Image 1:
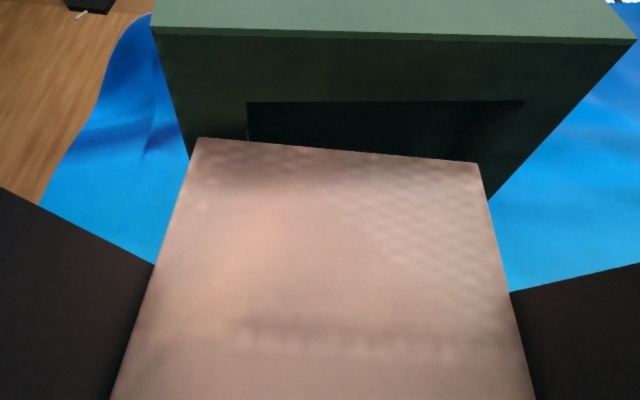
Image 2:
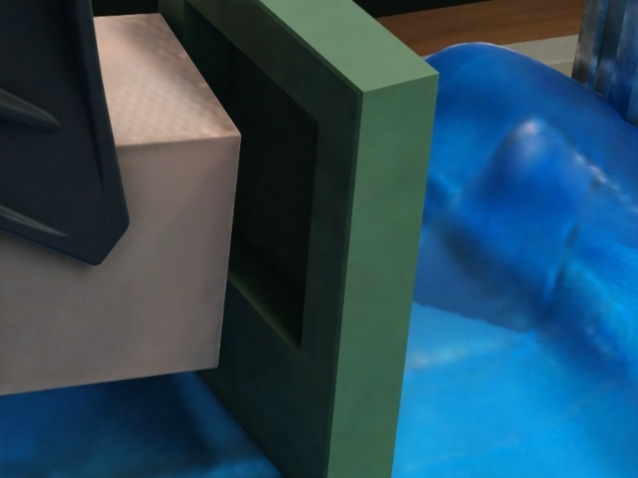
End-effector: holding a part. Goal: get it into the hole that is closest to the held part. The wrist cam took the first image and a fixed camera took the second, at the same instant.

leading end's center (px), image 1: (325, 224)
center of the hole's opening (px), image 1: (362, 185)
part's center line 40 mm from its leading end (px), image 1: (316, 389)
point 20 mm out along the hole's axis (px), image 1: (376, 254)
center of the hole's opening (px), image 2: (241, 176)
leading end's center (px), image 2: (189, 187)
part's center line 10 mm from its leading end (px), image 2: (146, 191)
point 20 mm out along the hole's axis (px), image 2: (161, 197)
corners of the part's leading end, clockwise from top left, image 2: (160, 10), (242, 134), (218, 369), (144, 232)
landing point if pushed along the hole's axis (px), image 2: (218, 179)
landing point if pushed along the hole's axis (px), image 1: (322, 200)

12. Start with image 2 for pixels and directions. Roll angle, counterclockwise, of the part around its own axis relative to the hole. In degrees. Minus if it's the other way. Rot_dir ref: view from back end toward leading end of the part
1

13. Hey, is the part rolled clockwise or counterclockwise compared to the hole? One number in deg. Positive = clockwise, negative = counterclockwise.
-1

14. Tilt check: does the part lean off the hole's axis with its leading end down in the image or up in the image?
down

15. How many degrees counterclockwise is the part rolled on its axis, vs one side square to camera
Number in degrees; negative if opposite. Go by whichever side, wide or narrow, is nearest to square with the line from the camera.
-32

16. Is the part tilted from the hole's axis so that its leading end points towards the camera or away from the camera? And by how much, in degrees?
towards, 6°

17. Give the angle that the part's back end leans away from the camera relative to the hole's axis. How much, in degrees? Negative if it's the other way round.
6

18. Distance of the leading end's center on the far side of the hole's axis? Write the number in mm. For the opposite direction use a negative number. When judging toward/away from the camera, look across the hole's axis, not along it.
12.2

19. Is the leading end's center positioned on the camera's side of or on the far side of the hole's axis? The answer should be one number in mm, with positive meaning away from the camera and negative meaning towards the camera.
12.2

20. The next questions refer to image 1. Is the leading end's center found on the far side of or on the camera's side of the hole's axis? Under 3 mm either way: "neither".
far side
